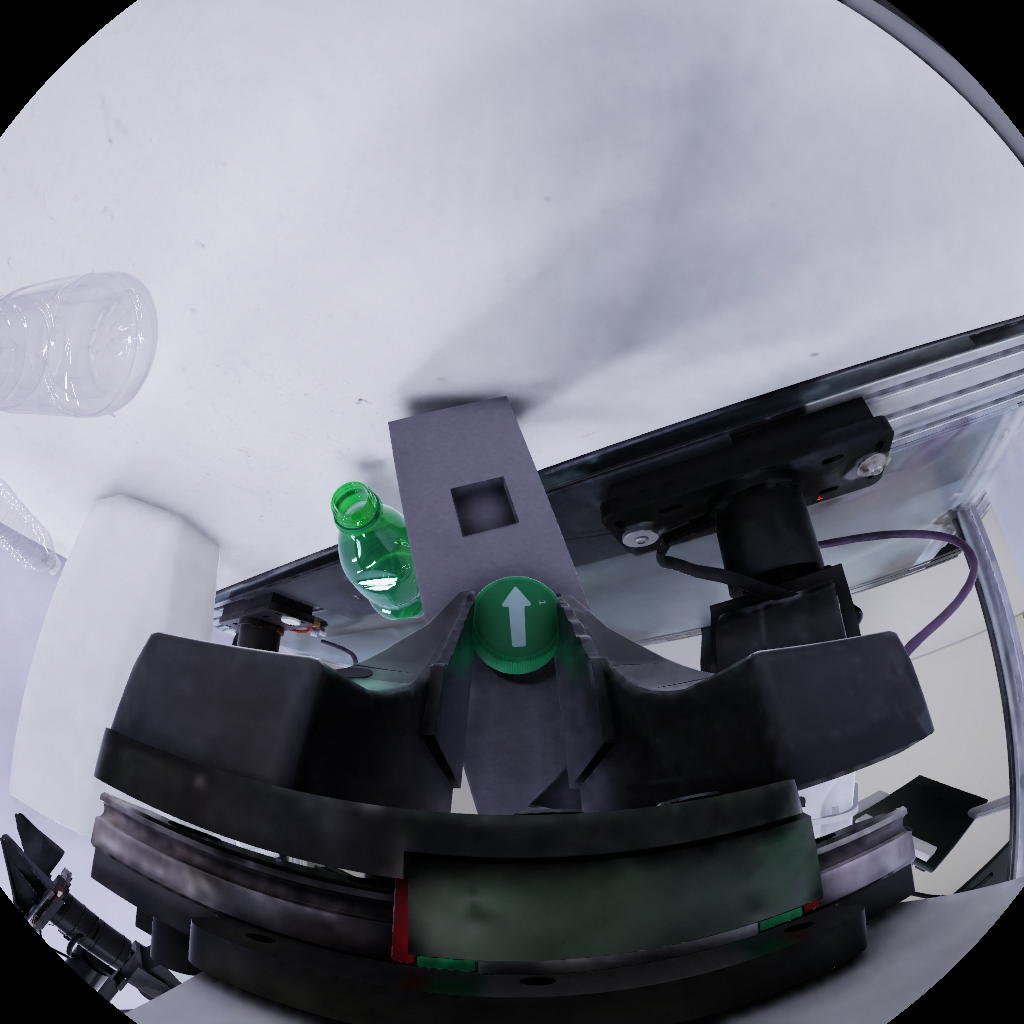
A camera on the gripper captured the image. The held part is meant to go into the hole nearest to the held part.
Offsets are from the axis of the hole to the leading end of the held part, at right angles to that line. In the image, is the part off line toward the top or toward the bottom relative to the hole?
Toward the bottom
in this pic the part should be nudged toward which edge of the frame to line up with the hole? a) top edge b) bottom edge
a
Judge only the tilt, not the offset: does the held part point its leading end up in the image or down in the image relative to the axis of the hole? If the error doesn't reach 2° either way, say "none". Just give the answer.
down
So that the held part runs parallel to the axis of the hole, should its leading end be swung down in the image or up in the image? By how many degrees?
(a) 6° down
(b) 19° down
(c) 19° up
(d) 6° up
d
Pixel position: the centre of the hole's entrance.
(525, 638)
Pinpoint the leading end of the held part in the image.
(515, 631)
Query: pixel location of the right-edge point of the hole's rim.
(571, 638)
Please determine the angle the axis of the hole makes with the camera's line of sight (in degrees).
13
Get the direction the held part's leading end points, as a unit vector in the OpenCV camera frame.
[-0.02, 0.59, 0.81]
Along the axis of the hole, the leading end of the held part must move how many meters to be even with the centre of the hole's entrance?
Can't tell exactly when looking along the axis: roughly 0.0120 to 0.0290 m. A side view would help.
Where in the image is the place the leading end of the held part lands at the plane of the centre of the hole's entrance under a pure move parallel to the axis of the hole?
(515, 642)
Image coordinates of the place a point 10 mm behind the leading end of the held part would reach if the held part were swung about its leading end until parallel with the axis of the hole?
(516, 623)
